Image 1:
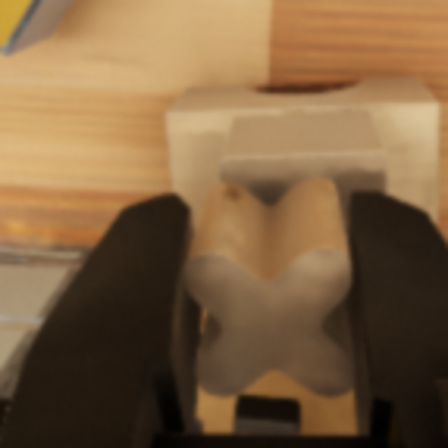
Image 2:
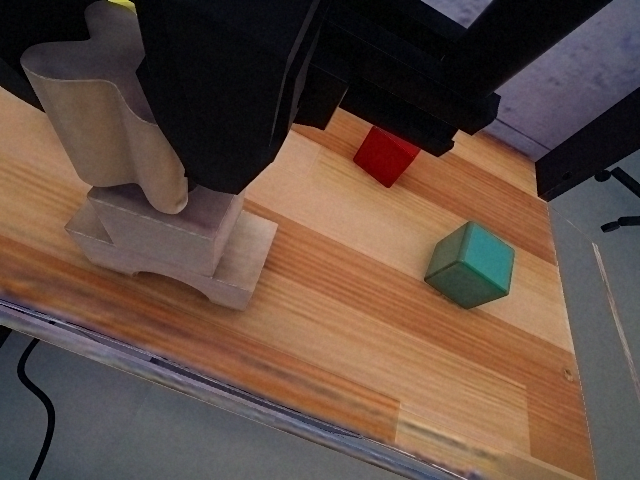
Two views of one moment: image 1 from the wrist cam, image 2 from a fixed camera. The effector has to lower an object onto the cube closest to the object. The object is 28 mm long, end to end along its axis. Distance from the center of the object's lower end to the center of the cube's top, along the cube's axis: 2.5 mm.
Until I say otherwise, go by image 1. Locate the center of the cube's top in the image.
[305, 229]
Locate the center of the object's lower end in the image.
[273, 242]
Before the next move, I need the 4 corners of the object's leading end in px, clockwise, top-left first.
[202, 183], [336, 176], [342, 298], [214, 303]
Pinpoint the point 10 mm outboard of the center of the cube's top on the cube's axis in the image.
[305, 254]
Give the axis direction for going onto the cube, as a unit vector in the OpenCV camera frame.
[0.11, -0.27, 0.96]
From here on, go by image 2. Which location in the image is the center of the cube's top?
[178, 174]
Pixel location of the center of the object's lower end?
[152, 162]
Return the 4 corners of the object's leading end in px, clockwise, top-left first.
[128, 112], [218, 149], [178, 218], [69, 179]
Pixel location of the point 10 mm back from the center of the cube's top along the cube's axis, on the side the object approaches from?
[175, 147]
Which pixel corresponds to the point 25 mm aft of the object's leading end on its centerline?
[136, 72]
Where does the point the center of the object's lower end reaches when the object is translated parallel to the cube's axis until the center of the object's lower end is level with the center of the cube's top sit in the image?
[153, 169]
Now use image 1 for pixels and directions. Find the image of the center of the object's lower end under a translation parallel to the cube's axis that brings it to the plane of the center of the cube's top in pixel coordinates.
[274, 236]
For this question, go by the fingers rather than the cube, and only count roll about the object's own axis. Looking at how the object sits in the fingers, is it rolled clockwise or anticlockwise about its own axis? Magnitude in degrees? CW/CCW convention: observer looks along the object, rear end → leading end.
Anticlockwise, 2°
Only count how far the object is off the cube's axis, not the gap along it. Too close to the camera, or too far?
Too far.
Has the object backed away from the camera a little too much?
Yes
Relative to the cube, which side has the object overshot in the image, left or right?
Left
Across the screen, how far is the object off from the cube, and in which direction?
5.7 mm to the left
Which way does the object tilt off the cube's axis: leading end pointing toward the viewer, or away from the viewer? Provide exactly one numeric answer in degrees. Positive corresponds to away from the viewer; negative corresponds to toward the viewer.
0
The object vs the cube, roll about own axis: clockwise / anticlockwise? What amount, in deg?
0°
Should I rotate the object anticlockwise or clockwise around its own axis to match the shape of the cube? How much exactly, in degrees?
0°
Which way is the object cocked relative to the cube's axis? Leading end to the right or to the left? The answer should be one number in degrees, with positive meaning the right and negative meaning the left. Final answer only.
-1
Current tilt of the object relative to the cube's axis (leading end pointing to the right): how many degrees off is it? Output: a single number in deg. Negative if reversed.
-1
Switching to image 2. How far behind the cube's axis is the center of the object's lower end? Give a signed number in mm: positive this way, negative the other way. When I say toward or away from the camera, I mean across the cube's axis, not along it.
2.1
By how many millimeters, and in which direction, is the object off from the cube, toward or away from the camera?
2.1 mm away from the camera
